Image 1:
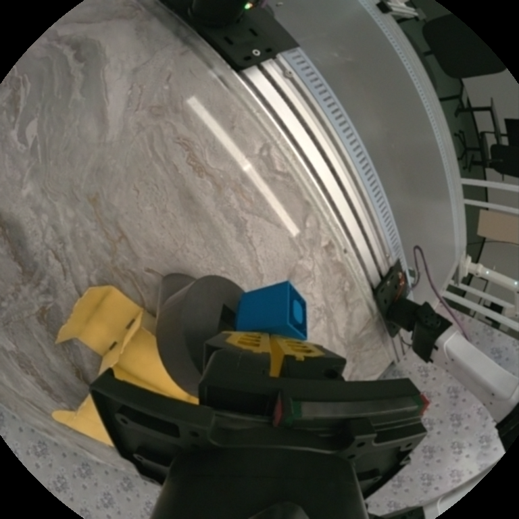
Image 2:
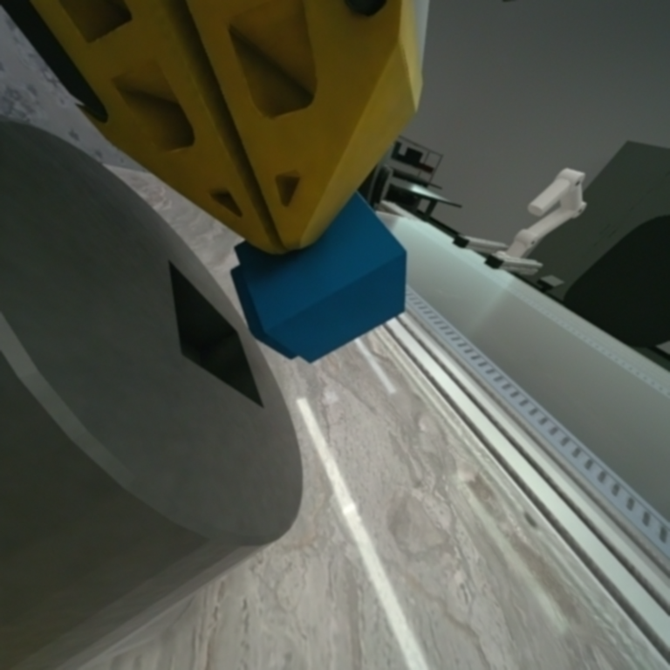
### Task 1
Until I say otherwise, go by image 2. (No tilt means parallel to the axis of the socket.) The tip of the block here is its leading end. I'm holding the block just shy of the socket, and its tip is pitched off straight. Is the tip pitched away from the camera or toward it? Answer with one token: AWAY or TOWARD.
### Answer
AWAY

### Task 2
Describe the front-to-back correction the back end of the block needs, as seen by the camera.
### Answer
Leaning away from the camera

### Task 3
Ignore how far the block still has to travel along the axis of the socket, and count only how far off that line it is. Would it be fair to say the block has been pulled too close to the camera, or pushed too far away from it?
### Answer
pushed

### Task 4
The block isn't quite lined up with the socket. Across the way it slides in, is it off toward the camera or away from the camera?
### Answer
away

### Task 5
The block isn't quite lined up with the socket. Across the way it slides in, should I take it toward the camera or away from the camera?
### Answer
toward
